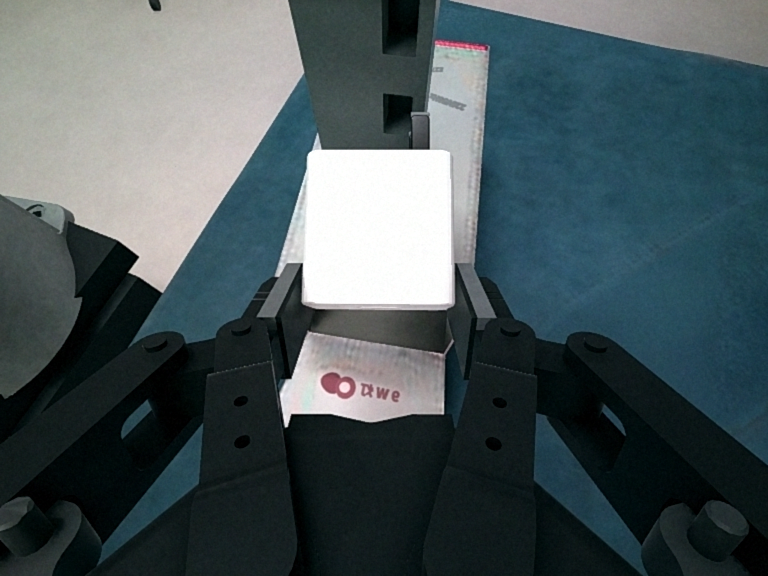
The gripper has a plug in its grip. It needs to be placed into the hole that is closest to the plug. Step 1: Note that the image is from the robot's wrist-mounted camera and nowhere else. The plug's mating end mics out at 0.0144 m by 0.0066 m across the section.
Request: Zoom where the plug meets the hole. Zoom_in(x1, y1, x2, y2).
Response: zoom_in(340, 30, 550, 240)
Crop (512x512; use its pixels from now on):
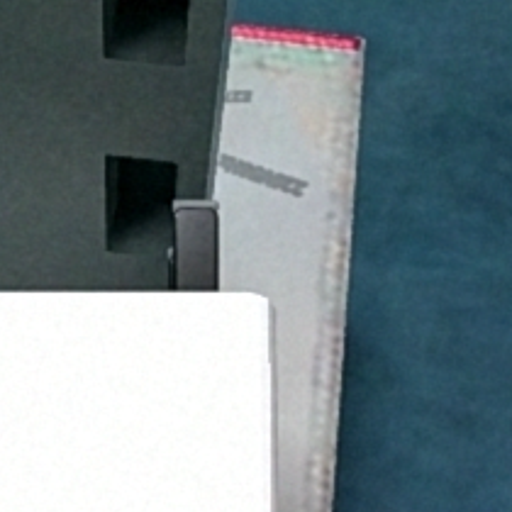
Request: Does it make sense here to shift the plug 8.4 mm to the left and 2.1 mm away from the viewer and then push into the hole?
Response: No. Swing the plug's tail end 10 deg to the left and 15 deg toward the viewer, pivoting on its leading end. Then make that move, and push it straight in.
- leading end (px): (192, 225)
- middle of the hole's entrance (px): (139, 209)
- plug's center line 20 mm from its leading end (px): (192, 351)
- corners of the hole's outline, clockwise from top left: (104, 154), (178, 162), (171, 259), (106, 251)
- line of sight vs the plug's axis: 59 deg
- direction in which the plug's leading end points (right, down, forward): [0.01, -0.99, 0.12]
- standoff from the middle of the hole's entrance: 3.3 mm
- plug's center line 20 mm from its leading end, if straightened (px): (173, 329)
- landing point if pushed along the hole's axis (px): (195, 209)
